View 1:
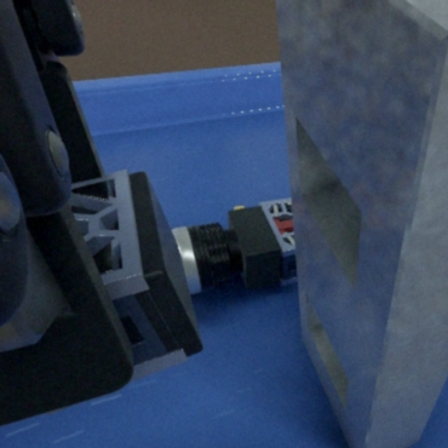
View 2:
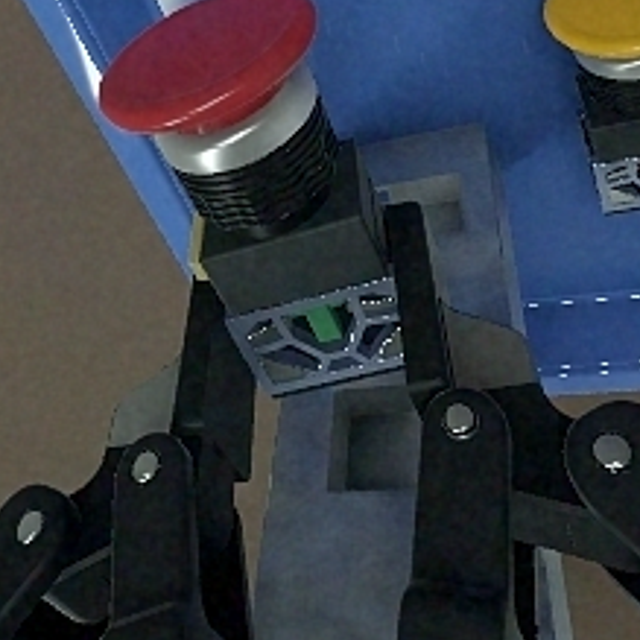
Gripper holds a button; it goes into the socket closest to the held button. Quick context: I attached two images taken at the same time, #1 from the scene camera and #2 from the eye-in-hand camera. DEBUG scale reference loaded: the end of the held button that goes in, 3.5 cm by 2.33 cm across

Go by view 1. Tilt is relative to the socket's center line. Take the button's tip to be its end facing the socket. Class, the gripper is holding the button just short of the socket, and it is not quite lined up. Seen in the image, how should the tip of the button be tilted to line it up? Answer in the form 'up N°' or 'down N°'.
down 2°

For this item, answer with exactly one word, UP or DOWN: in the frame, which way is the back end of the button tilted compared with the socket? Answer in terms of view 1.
DOWN

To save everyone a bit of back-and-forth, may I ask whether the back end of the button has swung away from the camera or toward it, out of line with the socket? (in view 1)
Away

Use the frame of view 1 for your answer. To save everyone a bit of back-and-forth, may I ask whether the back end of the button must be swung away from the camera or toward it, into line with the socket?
Toward

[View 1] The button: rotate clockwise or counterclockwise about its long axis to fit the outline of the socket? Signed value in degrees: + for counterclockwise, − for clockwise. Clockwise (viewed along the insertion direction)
-8

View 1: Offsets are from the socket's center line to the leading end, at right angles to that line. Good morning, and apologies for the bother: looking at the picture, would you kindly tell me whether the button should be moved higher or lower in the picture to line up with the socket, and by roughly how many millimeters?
Higher, by 3 mm

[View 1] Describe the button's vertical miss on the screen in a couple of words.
Too far down
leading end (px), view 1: (173, 255)
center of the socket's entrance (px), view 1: (324, 202)
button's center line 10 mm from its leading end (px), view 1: (118, 272)
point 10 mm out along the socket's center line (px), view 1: (282, 213)
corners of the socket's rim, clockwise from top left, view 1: (295, 115), (361, 213), (355, 291), (300, 194)
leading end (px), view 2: (351, 337)
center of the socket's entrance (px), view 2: (404, 433)
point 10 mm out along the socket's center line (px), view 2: (390, 409)
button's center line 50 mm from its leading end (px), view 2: (261, 159)
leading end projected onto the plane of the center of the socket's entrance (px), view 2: (397, 424)
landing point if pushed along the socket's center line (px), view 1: (327, 214)
